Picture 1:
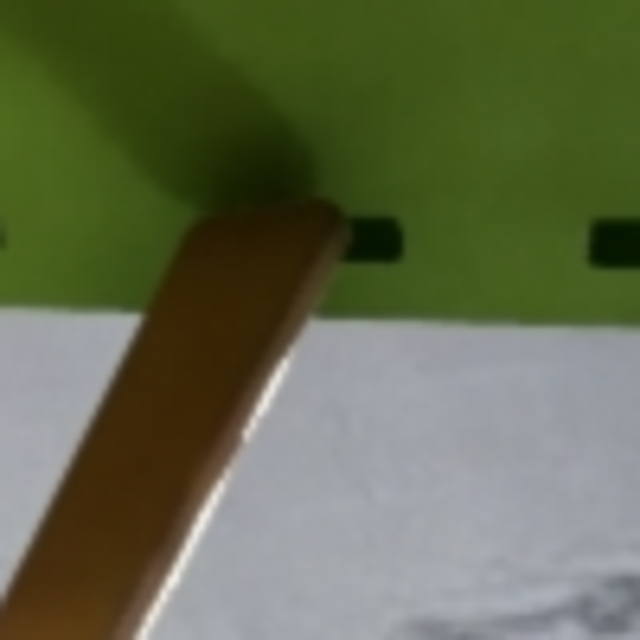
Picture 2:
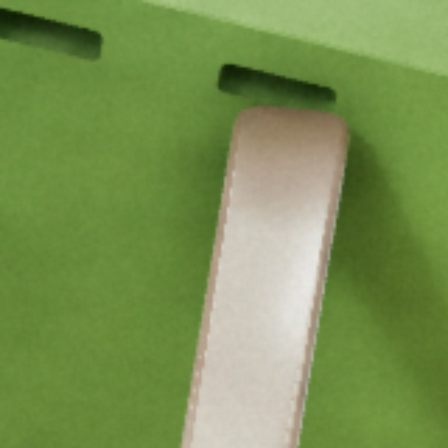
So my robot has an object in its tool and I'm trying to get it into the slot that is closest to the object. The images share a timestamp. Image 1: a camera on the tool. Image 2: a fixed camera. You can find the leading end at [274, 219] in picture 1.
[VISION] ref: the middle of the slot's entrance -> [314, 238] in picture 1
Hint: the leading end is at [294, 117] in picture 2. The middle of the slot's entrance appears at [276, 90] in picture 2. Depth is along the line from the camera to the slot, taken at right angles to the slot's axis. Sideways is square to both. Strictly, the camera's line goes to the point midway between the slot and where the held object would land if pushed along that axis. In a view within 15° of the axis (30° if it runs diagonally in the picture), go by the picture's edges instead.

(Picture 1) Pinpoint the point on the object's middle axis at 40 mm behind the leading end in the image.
[103, 554]
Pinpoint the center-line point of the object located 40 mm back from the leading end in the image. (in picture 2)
[247, 397]
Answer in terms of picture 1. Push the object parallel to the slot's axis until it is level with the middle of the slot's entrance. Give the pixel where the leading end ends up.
[278, 212]
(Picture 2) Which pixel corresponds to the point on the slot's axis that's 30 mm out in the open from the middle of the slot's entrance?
[241, 283]
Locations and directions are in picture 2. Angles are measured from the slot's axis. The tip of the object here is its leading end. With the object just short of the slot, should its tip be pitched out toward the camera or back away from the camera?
Out toward the camera
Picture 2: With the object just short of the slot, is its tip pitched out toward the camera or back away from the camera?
Back away from the camera
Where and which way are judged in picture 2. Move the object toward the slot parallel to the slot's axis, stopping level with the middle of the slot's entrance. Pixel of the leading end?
[295, 111]
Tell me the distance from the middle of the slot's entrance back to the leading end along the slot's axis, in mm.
1 mm
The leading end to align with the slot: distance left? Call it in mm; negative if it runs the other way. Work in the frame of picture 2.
+2
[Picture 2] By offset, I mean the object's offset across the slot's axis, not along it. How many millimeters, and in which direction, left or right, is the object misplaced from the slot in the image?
2 mm, right
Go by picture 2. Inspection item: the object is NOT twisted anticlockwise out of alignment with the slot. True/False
False
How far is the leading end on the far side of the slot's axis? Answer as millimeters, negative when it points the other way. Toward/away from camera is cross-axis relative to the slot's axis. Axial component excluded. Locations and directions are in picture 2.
+2
